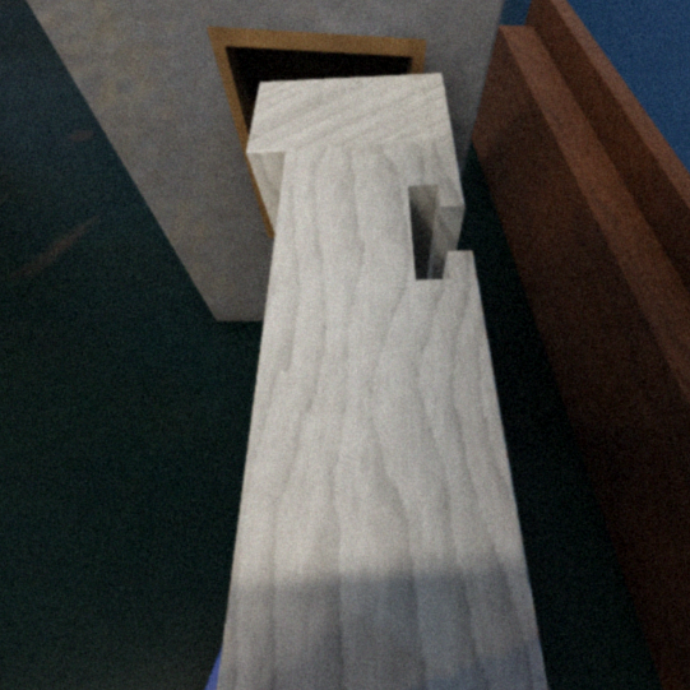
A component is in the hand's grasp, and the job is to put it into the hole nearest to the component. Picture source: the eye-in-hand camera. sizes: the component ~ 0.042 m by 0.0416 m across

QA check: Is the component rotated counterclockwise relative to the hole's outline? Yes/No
Yes
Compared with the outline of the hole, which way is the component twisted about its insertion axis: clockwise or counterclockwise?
It's twisted counterclockwise.
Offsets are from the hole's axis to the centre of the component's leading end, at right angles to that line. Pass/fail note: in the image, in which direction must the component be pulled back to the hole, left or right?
Left
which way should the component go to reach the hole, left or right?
left
